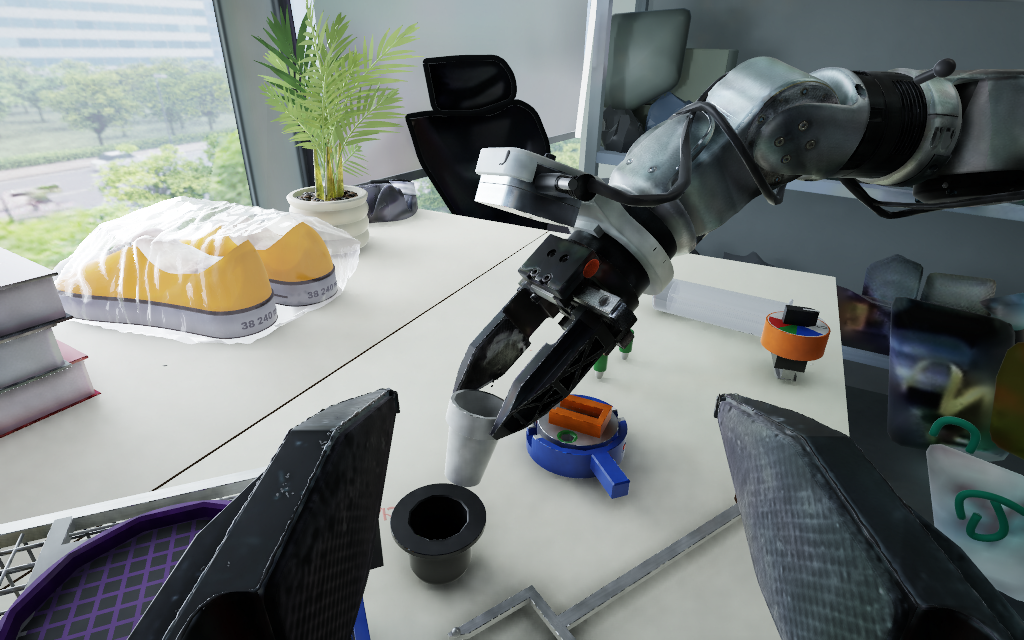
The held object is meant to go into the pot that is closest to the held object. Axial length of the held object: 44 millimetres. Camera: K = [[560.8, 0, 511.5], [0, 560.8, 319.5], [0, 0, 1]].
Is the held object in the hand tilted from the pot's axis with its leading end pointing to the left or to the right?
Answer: left
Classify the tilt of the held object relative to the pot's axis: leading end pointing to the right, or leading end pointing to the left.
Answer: left
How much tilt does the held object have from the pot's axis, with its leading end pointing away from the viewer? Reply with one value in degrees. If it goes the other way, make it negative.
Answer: -8
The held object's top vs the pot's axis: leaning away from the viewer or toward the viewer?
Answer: away
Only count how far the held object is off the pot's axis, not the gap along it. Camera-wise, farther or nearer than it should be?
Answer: Farther
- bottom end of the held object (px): [462, 476]
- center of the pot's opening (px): [438, 516]
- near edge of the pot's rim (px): [438, 539]
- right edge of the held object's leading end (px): [481, 478]
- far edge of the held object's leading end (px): [461, 465]
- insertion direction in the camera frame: [-0.02, 0.90, 0.44]
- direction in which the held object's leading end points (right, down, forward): [-0.25, 0.93, 0.27]
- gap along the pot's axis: 13.2 mm
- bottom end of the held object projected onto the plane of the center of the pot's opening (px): [463, 494]
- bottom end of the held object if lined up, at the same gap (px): [437, 497]
